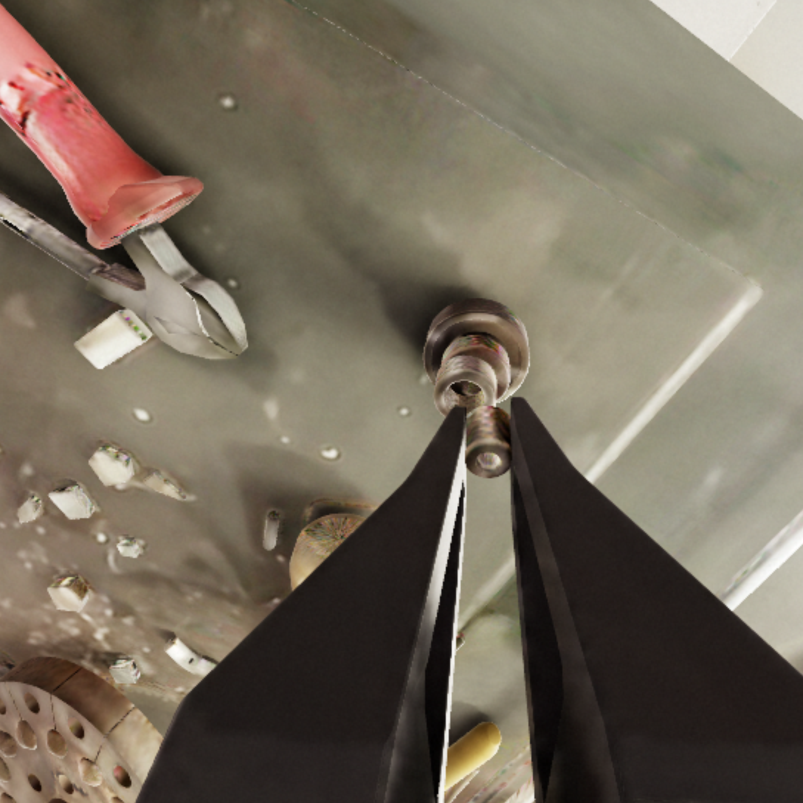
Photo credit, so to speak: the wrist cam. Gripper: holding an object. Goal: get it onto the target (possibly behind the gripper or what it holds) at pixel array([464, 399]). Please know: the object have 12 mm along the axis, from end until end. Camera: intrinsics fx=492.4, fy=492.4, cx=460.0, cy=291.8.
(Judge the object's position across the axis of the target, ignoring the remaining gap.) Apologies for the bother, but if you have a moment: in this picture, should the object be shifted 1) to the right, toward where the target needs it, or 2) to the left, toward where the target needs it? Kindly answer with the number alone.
2
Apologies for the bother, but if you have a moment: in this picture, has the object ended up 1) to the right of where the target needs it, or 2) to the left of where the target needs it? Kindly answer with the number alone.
1
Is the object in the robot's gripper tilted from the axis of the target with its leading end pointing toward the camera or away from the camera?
toward
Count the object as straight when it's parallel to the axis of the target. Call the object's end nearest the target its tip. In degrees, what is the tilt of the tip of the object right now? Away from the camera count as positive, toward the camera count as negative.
-7°
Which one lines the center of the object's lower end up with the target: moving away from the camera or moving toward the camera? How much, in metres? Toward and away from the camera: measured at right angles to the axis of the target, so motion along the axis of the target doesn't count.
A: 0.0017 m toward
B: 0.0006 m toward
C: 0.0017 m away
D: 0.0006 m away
A
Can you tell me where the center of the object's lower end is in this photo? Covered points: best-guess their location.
(488, 421)
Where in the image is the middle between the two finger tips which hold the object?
(488, 421)
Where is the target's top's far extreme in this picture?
(463, 426)
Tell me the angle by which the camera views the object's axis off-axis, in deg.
43°
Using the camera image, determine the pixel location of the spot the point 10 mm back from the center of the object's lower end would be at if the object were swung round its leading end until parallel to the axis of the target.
(487, 449)
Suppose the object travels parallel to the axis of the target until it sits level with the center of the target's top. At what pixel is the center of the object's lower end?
(488, 406)
